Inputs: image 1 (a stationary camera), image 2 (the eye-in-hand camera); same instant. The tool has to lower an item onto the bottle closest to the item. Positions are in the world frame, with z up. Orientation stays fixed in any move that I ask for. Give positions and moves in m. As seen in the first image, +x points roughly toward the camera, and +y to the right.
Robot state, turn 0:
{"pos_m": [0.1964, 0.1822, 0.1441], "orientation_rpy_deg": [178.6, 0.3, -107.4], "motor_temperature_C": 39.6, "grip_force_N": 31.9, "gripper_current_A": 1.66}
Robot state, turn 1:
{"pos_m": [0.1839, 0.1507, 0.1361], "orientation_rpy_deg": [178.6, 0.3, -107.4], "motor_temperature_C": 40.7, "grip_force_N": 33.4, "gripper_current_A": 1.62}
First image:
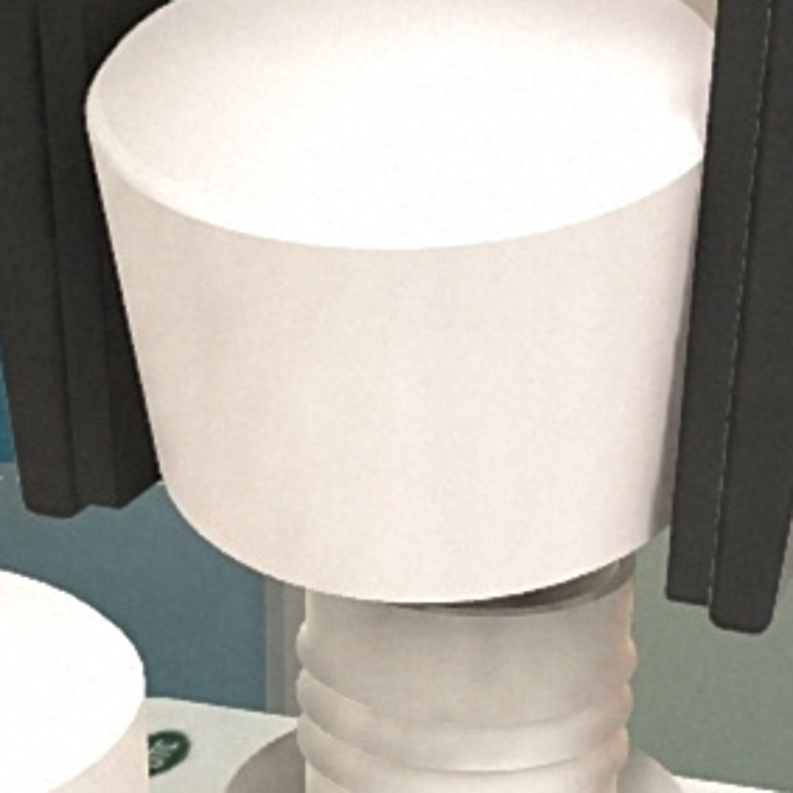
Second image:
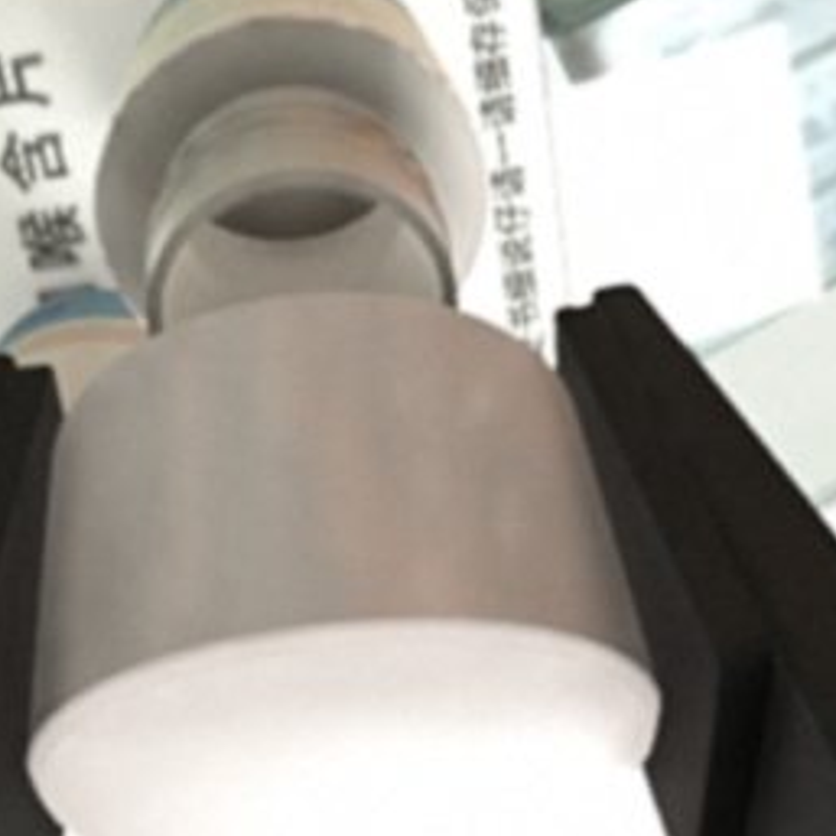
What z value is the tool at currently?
0.1361
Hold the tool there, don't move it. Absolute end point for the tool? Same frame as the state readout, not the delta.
[0.1839, 0.1507, 0.1361]
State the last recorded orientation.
[178.6, 0.3, -107.4]
